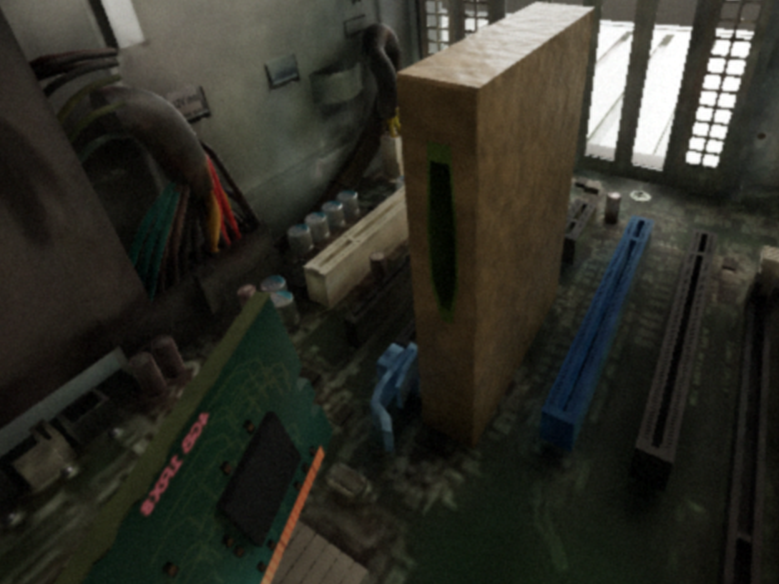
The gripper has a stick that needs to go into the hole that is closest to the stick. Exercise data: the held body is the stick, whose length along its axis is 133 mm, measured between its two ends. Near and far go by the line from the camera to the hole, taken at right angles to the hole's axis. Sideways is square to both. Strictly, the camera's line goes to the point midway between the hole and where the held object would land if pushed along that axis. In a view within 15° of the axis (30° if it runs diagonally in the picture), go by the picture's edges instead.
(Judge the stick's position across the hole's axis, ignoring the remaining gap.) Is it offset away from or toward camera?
Toward

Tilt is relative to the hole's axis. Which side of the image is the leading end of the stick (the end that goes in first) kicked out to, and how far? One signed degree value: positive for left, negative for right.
17°

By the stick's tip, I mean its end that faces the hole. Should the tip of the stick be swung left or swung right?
It should be swung right.

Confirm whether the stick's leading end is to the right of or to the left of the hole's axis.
left

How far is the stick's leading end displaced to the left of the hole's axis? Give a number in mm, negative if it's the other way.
+1.9

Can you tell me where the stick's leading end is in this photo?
x=301, y=372

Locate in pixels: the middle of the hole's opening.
x=442, y=243

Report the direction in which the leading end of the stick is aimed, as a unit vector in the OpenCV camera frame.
[0.23, -0.62, 0.75]

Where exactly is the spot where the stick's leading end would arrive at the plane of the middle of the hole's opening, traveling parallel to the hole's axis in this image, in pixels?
x=439, y=229
